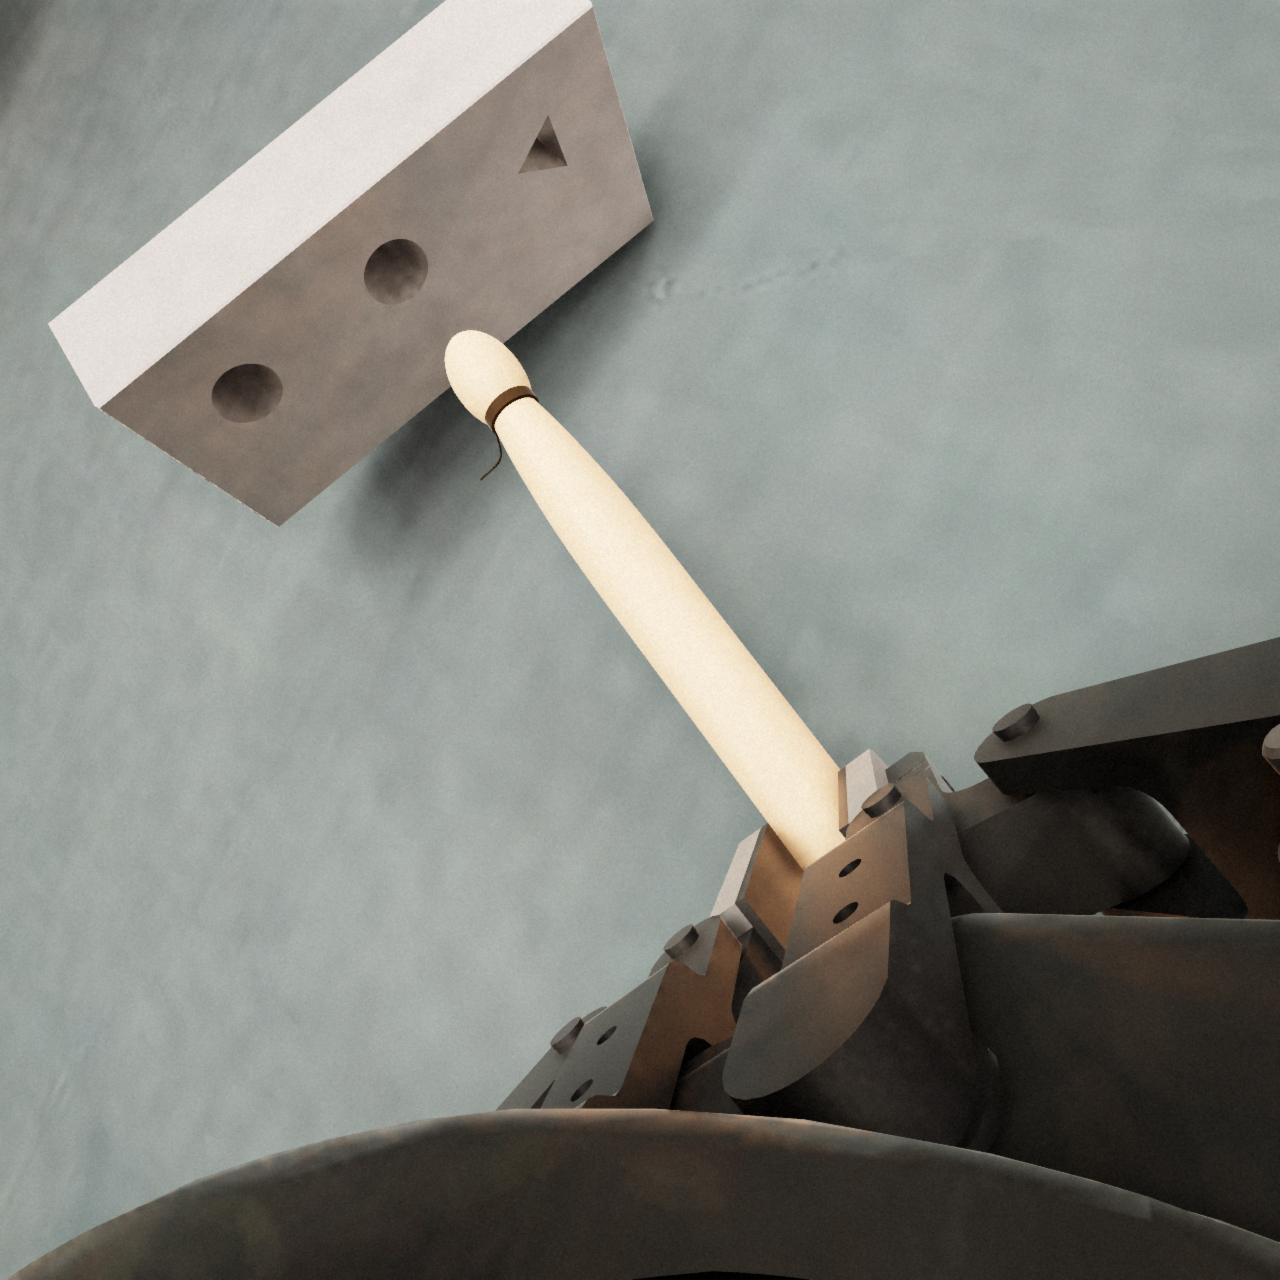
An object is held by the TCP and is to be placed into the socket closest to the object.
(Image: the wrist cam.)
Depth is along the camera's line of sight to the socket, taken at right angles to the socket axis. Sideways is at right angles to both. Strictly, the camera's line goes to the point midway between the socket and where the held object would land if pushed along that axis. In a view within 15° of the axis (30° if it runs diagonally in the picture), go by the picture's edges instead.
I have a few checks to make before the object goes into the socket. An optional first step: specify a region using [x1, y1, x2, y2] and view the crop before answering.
[290, 140, 690, 540]
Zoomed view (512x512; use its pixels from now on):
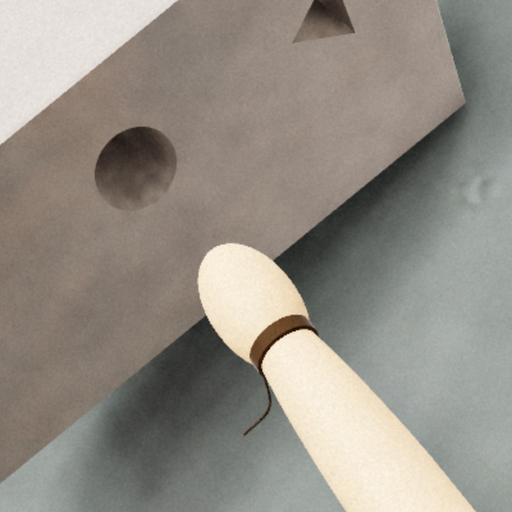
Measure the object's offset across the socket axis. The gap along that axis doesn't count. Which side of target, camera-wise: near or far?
Near.
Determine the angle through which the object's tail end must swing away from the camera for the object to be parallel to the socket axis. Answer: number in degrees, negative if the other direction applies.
-9
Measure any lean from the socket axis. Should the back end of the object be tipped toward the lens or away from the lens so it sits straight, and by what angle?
Toward the lens, 9°
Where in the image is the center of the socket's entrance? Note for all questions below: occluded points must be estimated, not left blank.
(136, 169)
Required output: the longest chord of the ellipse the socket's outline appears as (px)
89
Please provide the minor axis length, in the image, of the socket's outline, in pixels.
76
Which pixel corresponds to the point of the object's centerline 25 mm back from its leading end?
(300, 367)
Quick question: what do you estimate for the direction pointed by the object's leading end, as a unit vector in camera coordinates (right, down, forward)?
[-0.58, -0.78, 0.22]
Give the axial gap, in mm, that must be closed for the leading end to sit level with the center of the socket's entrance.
27.9 mm
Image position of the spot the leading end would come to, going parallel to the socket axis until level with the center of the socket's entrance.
(131, 160)
